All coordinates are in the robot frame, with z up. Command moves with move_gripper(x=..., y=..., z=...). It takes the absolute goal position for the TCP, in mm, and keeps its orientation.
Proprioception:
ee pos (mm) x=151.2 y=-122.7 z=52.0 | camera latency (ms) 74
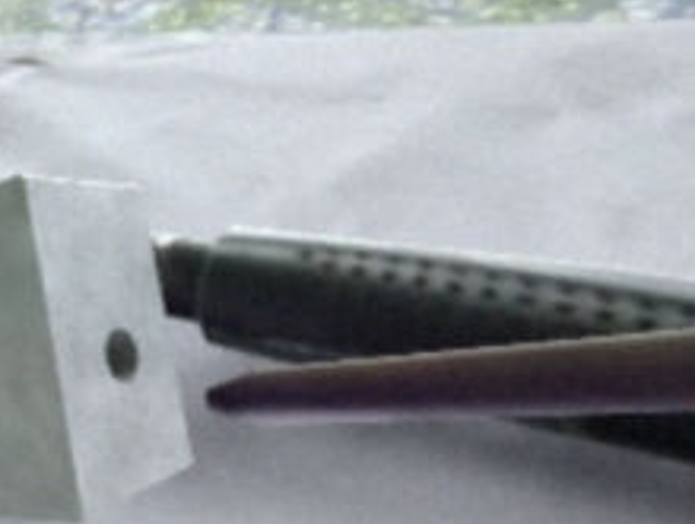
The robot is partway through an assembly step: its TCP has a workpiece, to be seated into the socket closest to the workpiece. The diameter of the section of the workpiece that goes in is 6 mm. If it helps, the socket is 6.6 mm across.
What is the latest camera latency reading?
74 ms
